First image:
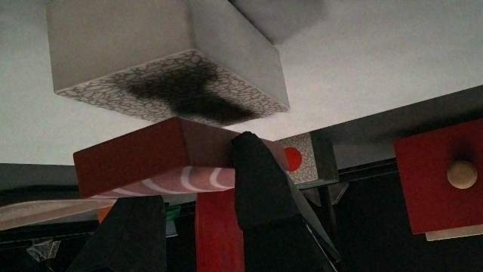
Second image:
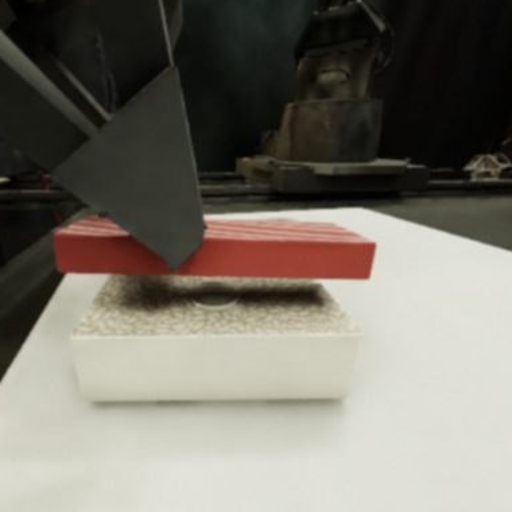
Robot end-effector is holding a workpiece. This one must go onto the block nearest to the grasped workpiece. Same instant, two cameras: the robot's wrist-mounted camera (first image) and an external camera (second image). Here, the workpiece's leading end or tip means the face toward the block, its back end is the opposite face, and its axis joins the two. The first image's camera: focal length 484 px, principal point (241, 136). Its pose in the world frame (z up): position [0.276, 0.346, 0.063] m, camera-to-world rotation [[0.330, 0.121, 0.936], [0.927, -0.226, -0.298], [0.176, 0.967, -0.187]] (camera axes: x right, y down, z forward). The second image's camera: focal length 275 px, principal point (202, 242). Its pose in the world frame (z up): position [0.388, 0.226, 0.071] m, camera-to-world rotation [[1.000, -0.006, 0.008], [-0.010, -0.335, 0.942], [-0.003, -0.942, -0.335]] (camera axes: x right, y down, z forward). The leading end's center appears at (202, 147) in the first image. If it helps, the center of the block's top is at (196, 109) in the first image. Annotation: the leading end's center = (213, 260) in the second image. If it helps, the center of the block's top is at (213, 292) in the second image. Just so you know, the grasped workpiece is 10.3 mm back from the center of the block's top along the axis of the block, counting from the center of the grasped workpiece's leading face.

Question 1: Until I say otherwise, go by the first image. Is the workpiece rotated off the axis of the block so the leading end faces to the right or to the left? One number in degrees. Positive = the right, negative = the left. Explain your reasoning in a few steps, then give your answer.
Leading end at (202, 147)
10 mm back along its center line: (211, 183)
If it were straight, that would be at (208, 184)
The difference has a component of 3.0 px to the right
At about 3.86 px/mm, that's 3.0 / 3.86 = 0.8 mm
Its back end leans asin(0.8 / 10) = 5° that way, so its leading end points to the left
=> -5
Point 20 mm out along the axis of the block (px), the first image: (208, 183)
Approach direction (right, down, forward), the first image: [-0.18, -0.97, 0.19]
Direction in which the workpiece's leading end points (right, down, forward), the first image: [-0.25, -0.95, 0.17]
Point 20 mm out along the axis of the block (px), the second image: (214, 227)
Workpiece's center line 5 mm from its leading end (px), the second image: (214, 243)
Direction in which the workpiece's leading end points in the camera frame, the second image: [-0.03, 0.96, 0.27]
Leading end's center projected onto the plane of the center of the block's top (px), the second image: (213, 292)
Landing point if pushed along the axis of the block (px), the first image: (196, 109)
